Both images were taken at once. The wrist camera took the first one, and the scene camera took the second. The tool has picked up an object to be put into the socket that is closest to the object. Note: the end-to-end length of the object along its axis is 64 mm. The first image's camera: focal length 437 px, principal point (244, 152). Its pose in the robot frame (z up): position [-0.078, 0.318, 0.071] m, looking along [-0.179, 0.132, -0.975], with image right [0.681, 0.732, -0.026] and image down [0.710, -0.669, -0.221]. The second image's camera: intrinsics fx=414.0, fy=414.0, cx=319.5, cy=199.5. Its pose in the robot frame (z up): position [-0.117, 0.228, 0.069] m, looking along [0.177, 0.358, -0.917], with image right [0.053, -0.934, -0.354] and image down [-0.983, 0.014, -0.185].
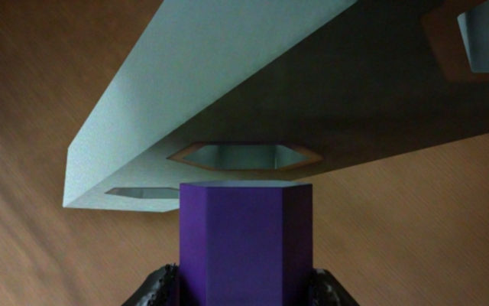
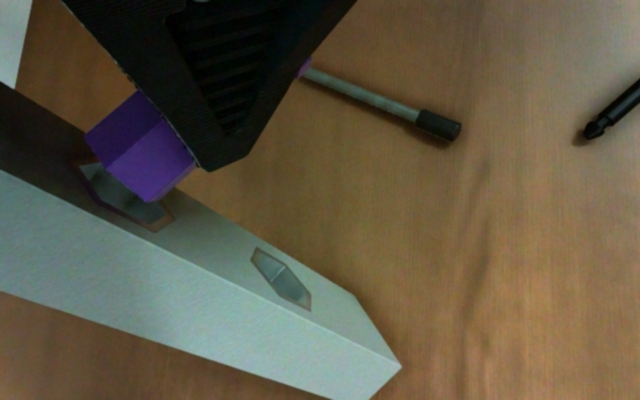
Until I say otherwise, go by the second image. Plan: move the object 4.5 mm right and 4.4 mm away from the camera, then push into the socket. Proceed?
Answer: Not yet. Swing the object's rear end 8° left and 9° towards the camera, pivoting on its leading end. Then make that move, and push it straight in.
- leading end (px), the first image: (245, 183)
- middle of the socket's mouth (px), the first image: (245, 158)
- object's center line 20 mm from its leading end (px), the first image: (245, 276)
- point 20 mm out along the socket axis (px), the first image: (245, 246)
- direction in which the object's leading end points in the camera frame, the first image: [0.00, -1.00, 0.01]
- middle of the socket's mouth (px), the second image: (125, 191)
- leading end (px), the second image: (123, 170)
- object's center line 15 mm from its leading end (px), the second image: (161, 137)
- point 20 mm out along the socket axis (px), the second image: (166, 144)
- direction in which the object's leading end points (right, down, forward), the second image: [-0.74, 0.67, -0.08]
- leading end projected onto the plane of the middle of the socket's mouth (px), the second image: (109, 187)
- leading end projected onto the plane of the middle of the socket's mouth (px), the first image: (245, 152)
